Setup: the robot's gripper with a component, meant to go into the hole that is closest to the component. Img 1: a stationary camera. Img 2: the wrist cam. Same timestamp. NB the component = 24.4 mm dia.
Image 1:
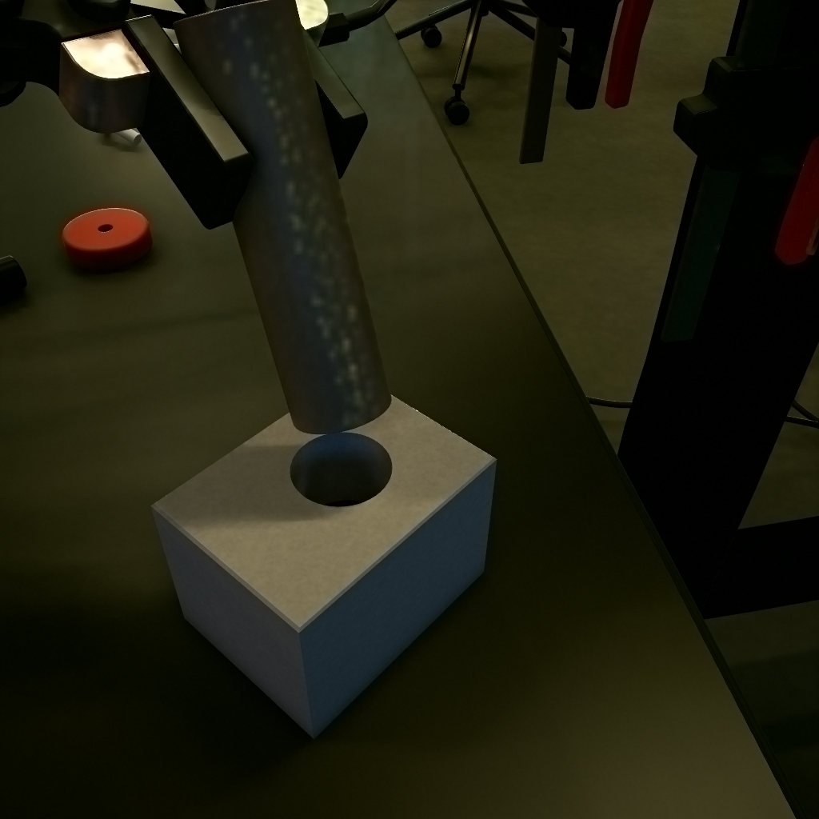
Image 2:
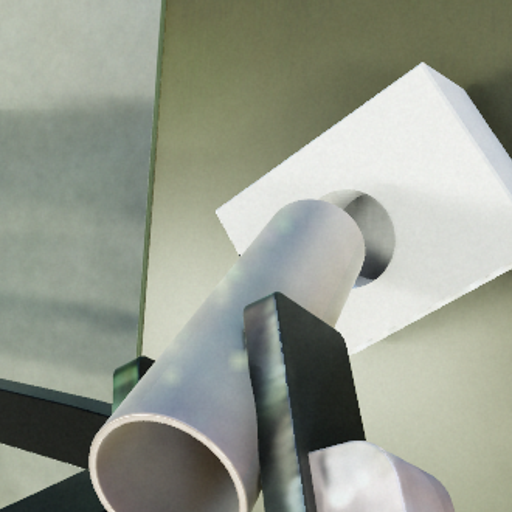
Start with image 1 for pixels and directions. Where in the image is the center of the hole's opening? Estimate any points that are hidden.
[341, 467]
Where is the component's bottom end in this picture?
[342, 410]
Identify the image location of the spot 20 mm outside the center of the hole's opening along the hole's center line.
[337, 410]
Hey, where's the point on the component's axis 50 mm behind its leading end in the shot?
[286, 205]
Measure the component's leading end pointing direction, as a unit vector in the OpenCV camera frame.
[0.21, 0.88, 0.42]
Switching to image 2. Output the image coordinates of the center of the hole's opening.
[345, 239]
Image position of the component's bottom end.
[314, 246]
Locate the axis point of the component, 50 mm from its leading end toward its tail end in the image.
[250, 349]
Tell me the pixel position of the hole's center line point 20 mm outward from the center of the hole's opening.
[317, 241]
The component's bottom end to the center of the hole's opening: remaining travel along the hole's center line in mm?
18.5 mm
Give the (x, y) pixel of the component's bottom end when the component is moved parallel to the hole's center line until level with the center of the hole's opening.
[340, 243]
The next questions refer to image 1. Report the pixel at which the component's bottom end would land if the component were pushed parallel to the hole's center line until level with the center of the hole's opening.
[345, 463]
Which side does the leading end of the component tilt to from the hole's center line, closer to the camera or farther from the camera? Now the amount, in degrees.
closer, 18.6 deg
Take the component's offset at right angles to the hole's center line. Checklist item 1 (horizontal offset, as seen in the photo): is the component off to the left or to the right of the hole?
Right
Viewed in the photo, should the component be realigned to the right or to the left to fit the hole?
Left
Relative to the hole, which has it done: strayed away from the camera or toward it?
away
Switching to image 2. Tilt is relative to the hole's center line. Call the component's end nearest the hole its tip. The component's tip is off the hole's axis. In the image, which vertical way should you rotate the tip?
Down
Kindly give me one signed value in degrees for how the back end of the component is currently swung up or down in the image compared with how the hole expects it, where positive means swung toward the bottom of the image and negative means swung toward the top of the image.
+20.7°
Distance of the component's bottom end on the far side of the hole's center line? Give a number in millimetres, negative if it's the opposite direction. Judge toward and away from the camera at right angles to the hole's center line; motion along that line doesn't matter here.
+1.5
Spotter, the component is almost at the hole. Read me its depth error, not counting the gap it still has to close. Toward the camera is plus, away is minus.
-1.5 mm
